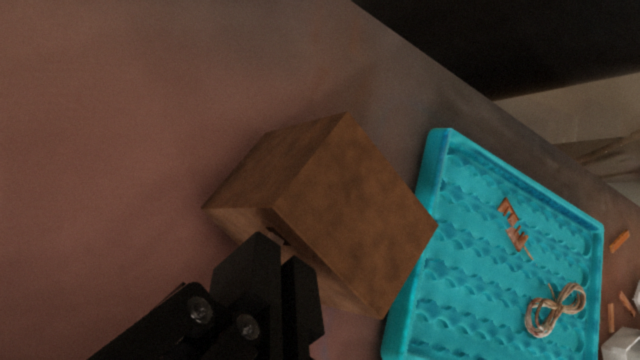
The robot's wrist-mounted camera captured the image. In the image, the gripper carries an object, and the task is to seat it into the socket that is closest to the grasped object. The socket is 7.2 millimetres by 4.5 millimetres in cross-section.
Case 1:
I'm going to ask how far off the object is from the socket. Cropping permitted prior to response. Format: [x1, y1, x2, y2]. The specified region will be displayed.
[240, 180, 340, 280]
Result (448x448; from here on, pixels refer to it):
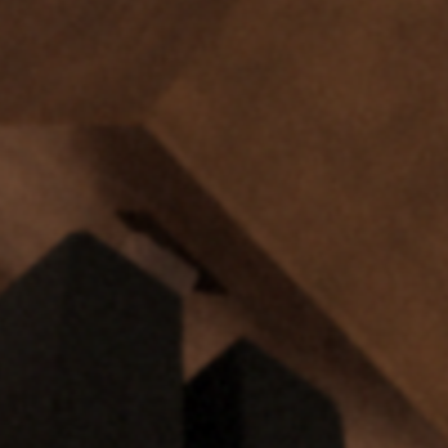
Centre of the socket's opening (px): (170, 252)
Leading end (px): (166, 252)
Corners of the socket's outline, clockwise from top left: (109, 209), (149, 211), (232, 296), (191, 291)
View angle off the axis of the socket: 73°
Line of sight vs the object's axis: 74°
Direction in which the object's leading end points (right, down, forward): [0.44, -0.80, 0.41]
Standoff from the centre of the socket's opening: 1.1 mm
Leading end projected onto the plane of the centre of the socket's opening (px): (177, 236)

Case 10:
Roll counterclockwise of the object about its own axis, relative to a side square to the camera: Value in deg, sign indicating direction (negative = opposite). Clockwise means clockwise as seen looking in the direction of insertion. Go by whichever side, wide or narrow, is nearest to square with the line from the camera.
-17

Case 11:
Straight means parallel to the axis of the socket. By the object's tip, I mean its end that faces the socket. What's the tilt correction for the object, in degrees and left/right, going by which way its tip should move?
8° right

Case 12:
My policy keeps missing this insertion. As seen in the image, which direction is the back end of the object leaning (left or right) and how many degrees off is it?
Right, 8 degrees

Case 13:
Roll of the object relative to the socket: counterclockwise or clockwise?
Counterclockwise

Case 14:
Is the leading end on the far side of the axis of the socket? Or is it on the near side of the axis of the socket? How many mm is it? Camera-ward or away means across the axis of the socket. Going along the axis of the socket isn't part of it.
3.1 mm to the near side

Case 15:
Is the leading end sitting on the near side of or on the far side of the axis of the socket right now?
Near side
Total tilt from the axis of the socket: 8°
